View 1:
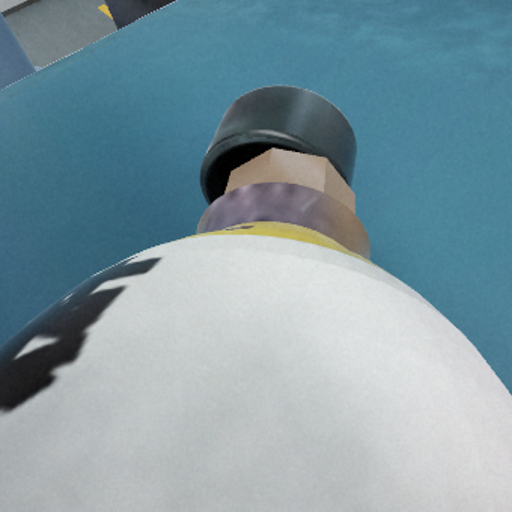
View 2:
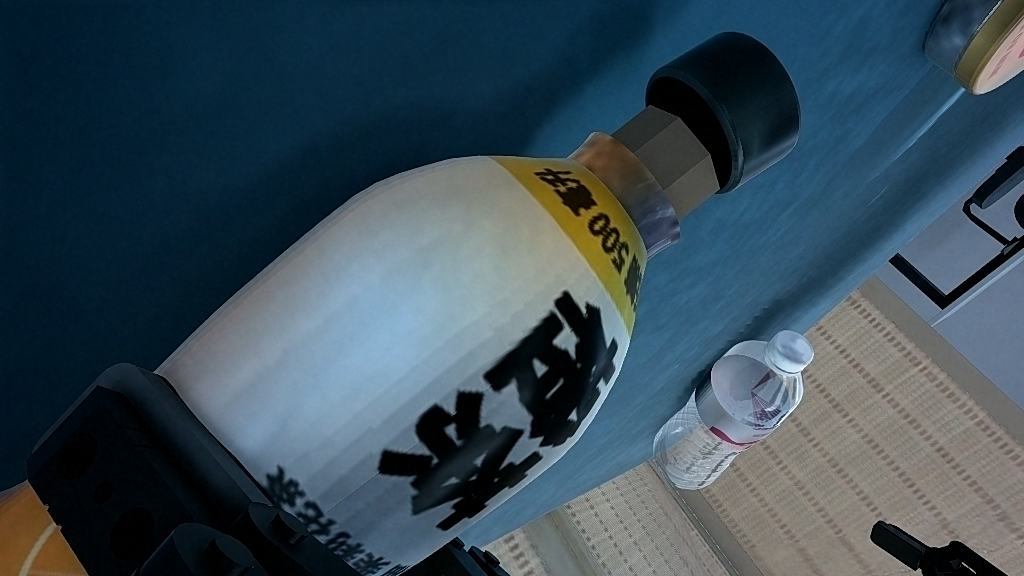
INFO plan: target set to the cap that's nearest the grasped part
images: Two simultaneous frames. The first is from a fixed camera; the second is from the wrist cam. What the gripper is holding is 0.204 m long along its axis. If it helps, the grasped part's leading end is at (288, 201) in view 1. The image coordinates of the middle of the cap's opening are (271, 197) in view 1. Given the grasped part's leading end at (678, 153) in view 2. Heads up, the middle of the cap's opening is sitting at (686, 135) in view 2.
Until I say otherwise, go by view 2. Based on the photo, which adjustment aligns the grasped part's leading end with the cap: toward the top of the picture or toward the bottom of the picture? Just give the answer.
up
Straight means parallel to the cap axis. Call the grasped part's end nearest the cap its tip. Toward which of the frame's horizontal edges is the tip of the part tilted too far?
Toward the top edge
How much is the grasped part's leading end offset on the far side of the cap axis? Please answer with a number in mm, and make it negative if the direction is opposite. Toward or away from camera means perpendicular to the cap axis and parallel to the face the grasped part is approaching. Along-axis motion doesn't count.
3.2
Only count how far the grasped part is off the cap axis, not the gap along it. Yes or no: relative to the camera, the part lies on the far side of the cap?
Yes
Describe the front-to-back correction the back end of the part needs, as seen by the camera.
Leaning toward the camera
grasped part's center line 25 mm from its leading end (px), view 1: (273, 307)
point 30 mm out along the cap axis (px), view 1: (231, 330)
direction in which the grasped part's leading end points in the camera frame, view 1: [0.14, -0.65, 0.74]
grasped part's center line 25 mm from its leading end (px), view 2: (588, 224)
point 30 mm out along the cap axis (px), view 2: (569, 209)
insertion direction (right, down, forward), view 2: [0.83, -0.53, 0.15]
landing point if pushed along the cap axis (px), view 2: (685, 148)
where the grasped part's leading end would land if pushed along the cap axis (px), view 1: (290, 194)
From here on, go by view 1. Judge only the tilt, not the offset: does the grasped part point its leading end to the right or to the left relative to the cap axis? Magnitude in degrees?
4° left
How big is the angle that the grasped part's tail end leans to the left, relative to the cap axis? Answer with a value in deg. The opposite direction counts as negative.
-4
